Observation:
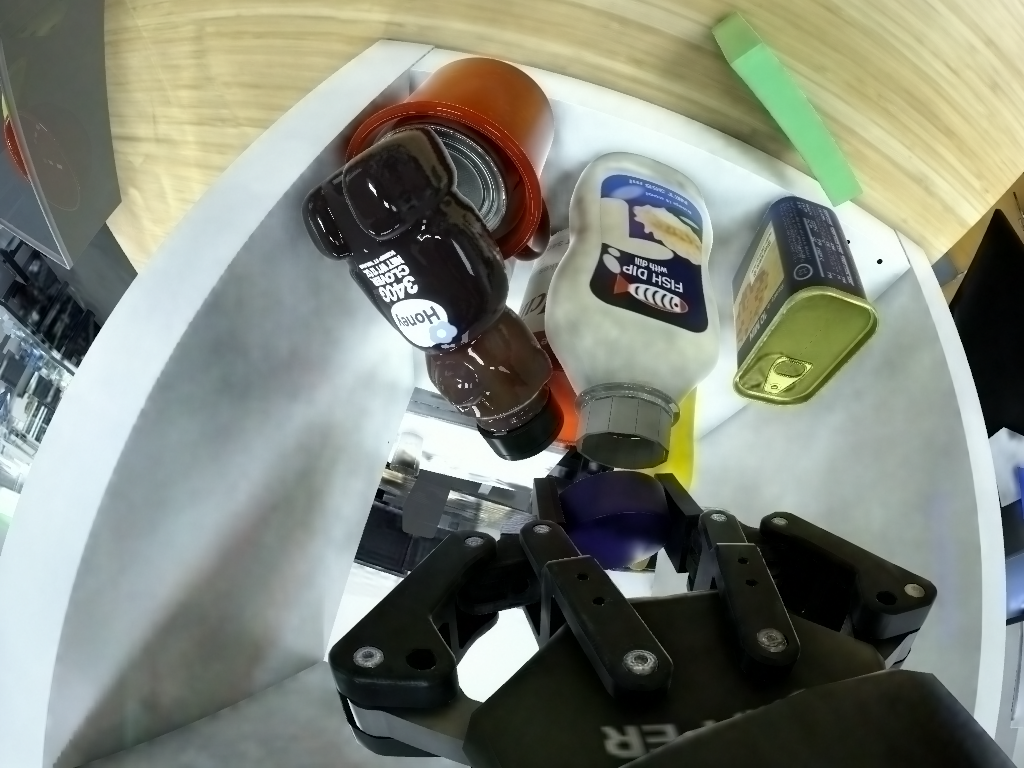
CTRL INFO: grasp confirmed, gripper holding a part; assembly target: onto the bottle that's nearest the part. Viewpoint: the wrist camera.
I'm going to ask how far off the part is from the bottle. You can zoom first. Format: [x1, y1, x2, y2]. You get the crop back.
[530, 350, 730, 550]
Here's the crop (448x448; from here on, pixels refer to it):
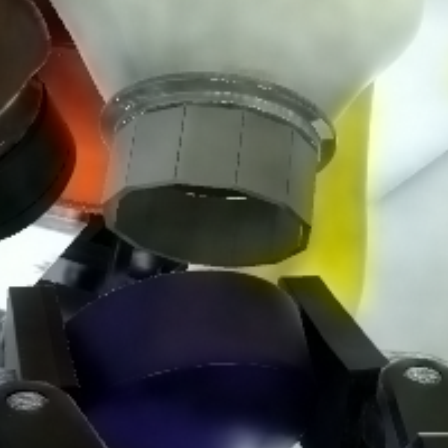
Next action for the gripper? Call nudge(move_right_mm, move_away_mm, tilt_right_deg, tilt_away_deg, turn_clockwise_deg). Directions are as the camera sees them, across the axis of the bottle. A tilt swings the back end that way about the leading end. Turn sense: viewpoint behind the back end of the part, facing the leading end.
nudge(1.9, -2.9, -16, 19, 0)
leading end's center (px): x=174, y=346
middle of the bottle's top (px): x=205, y=228
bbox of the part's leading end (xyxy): [48, 265, 299, 411]
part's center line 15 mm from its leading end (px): x=187, y=427
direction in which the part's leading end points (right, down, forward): [0.00, -0.65, 0.76]
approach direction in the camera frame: [0.23, -0.85, 0.48]
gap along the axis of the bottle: 19.7 mm
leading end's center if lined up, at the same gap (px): x=187, y=342
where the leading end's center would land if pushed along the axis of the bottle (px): x=192, y=233
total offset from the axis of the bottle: 3.5 mm
